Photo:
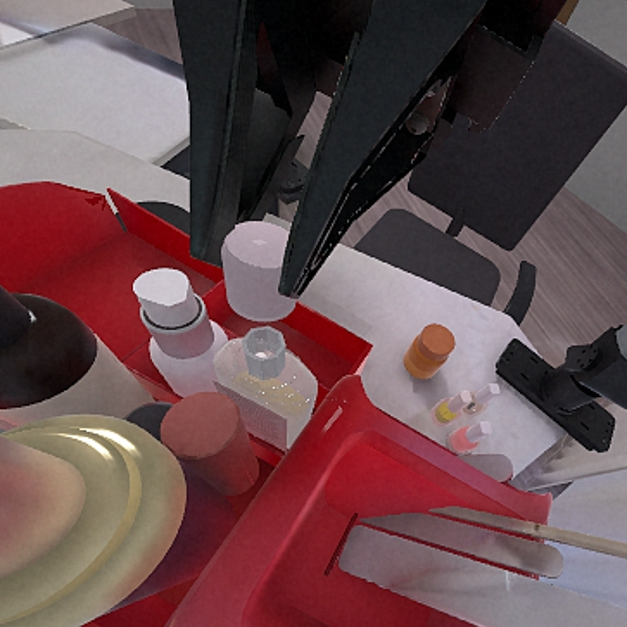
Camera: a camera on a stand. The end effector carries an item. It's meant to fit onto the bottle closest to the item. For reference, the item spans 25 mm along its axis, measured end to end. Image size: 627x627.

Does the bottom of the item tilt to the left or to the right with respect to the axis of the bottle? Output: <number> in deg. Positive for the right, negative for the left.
-3
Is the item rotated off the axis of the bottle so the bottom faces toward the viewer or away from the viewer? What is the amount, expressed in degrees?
toward, 4°
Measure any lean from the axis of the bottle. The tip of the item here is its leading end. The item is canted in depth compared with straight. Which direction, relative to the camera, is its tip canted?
Toward the camera
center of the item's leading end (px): (263, 297)
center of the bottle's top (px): (264, 342)
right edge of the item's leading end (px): (296, 297)
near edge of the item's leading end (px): (265, 322)
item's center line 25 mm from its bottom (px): (264, 237)
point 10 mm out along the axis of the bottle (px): (262, 330)
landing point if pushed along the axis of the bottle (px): (266, 342)
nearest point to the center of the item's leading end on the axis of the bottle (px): (259, 296)
